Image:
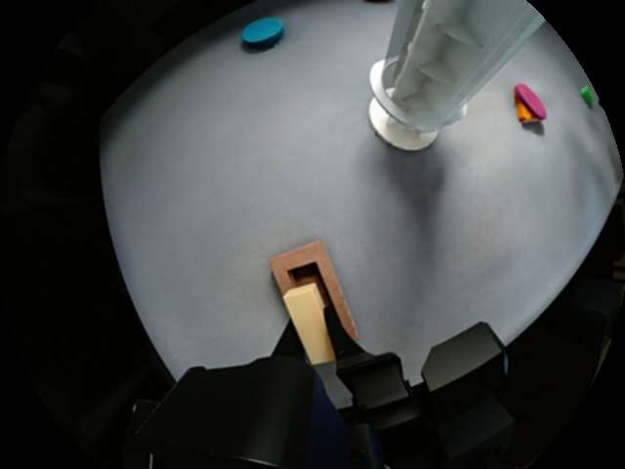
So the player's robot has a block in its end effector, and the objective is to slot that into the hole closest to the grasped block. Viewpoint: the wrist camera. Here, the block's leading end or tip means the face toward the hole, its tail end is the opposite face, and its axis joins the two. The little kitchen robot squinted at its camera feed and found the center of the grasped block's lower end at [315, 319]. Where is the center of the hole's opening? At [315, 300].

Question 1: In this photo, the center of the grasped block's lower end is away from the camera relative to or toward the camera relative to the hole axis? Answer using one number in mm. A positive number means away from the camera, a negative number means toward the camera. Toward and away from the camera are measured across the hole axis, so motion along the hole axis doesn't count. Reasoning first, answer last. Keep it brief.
Leading end at [315, 319], hole at [315, 300]
Gap along the axis ≈ 9.9 mm
Pushed straight in, it lands at [316, 315]
Its miss has a component of 13.7 px away from the camera
Scale that way ≈ 1.11 px/mm
Offset = 13.7 / 1.11 = 12.3 mm
Answer: 12.3
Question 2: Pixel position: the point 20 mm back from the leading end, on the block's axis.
[313, 329]
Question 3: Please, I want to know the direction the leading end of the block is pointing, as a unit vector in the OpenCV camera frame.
[0.10, 0.02, 0.99]
